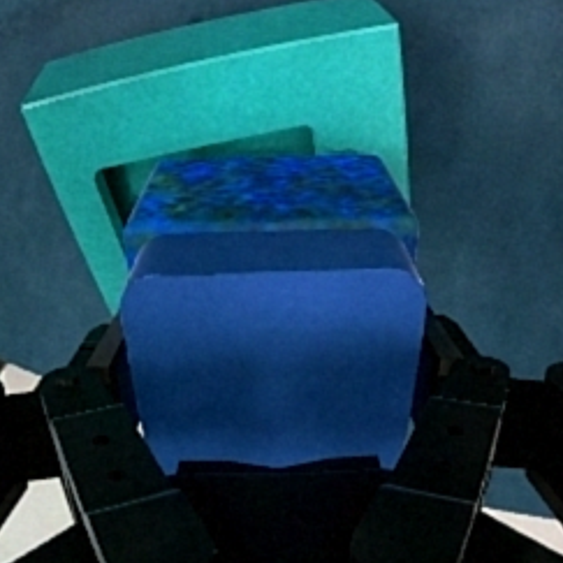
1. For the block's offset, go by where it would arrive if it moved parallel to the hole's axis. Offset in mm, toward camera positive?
-2 mm
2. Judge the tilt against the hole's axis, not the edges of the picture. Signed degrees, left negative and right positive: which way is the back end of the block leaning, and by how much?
-4°
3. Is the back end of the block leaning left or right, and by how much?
Left, 4°
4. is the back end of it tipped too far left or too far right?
left
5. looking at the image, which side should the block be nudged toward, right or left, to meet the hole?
left
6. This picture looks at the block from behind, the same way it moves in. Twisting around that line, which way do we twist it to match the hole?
Counterclockwise.
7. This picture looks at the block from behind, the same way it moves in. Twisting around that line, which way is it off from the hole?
Clockwise.
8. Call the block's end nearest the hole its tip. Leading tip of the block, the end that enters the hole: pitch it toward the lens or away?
Toward the lens
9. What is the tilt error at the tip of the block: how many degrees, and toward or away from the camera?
12° away from the camera
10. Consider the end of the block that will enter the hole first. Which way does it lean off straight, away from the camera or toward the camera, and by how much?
Away from the camera, 12°
